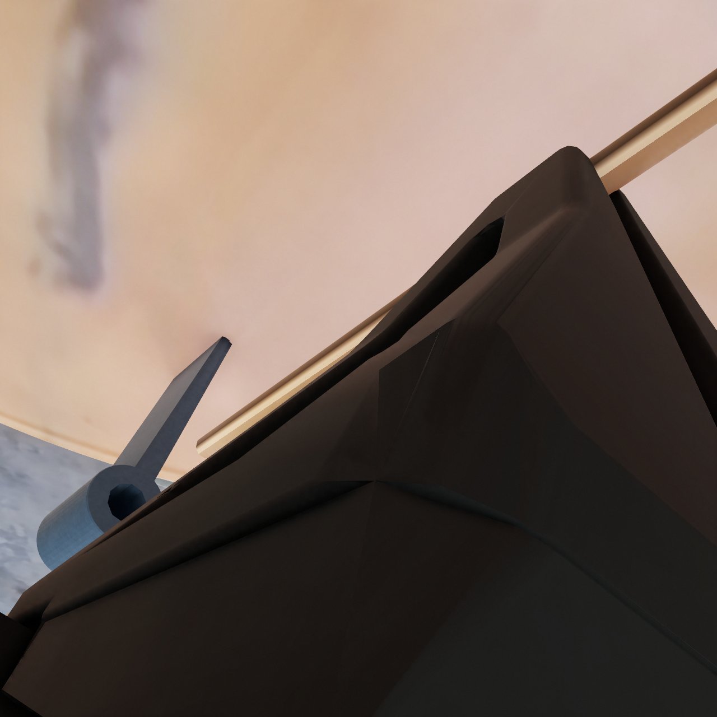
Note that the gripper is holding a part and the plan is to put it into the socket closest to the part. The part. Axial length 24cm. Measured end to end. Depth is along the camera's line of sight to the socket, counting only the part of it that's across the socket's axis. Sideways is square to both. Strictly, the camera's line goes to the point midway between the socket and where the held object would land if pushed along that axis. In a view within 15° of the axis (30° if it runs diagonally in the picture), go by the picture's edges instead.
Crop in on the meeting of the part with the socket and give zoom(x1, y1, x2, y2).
zoom(80, 360, 310, 590)
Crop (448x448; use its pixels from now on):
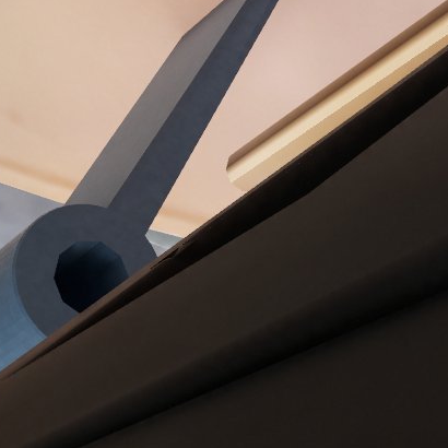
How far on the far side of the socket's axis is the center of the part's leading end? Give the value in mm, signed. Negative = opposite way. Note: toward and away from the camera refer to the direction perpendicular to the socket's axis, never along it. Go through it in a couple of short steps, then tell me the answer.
Leading end at (244, 172), socket at (92, 278)
Gap along the axis ≈ 26.7 mm
Pushed straight in, it lands at (141, 246)
Its miss has a component of 58.5 px further from the camera
Scale that way ≈ 6.54 px/mm
Offset = 58.5 / 6.54 = 8.9 mm
Answer: 8.9
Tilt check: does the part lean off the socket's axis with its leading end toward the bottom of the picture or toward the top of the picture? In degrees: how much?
up, 1°
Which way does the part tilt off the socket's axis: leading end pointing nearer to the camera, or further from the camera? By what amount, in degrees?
further, 11°
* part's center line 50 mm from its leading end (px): (447, 32)
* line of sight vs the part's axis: 29°
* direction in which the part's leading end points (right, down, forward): [-0.56, 0.37, 0.74]
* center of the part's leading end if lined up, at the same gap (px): (194, 203)
